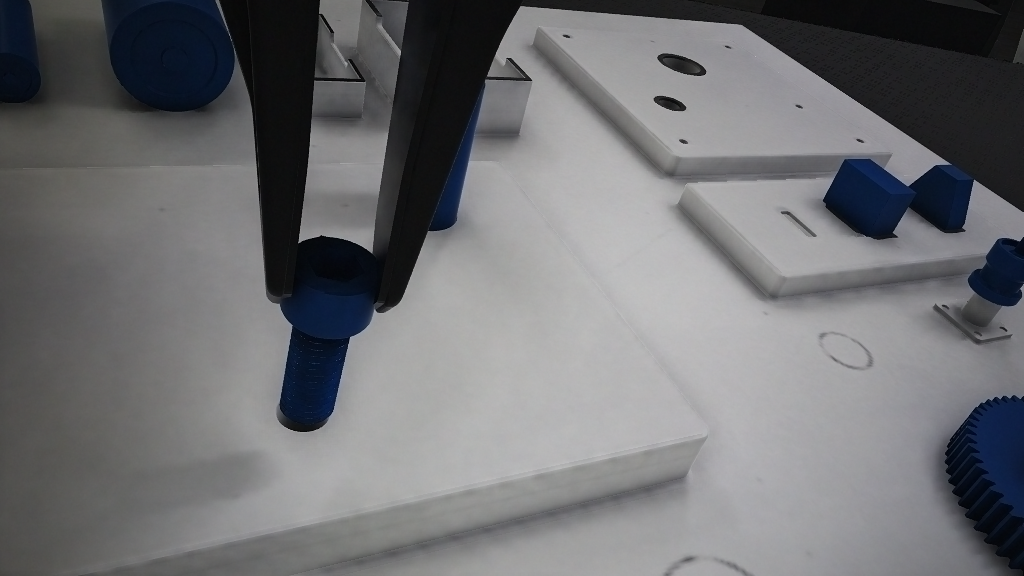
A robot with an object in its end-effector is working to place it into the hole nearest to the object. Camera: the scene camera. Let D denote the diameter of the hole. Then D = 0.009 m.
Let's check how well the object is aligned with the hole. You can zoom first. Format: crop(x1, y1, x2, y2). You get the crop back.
crop(200, 106, 670, 576)
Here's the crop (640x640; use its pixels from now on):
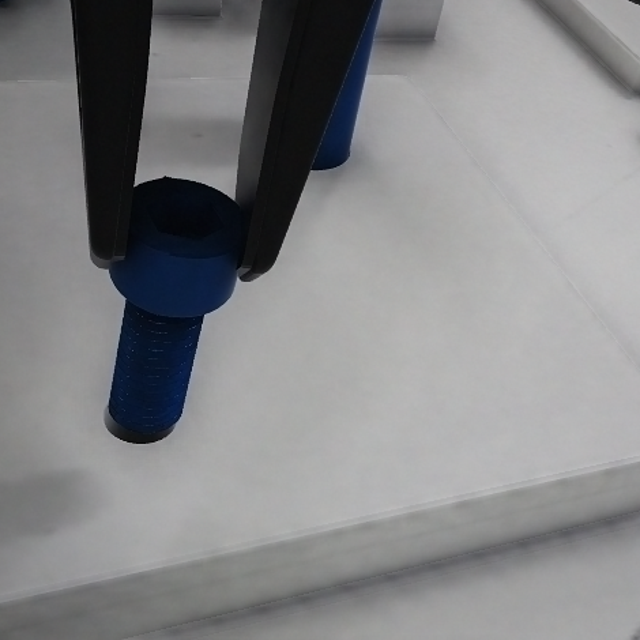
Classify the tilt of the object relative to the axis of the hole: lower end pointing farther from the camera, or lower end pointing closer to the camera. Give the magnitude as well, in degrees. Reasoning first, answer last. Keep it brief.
If it were straight, the object would be seen about 44° from end-on
It's seen about 43° from end-on
Its top leans 44 - 43 = 1° closer to the camera, so its lower end points farther from the camera
So: Farther, 1°
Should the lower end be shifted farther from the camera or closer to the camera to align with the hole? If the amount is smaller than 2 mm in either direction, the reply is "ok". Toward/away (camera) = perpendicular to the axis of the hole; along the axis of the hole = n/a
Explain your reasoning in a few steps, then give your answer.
Lower end at (145, 408), hole at (140, 415)
Gap along the axis ≈ 12.2 mm
Pushed straight in, it lands at (137, 480)
Its miss has a component of 64.4 px closer to the camera
Scale that way ≈ 6.18 px/mm
Offset = 64.4 / 6.18 = 10.4 mm
So: Farther
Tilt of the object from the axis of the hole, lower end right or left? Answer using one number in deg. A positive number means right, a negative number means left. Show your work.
Lower end at (145, 408)
20 mm back along its center line: (174, 276)
If it were straight, that would be at (160, 272)
The difference has a component of 14.1 px right
At about 10.02 px/mm, that's 14.1 / 10.02 = 1.4 mm
Its top leans asin(1.4 / 20) = 4° that way, so its lower end points left
So: -4
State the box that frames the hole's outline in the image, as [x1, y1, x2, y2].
[104, 390, 177, 442]
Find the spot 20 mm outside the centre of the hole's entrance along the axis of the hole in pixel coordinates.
(153, 296)
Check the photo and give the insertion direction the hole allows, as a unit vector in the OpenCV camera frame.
[-0.23, 0.78, 0.58]
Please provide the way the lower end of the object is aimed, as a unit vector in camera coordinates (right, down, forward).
[-0.30, 0.76, 0.58]
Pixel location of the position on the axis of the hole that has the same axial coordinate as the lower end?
(148, 345)
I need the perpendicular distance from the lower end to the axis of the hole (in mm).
10.4 mm
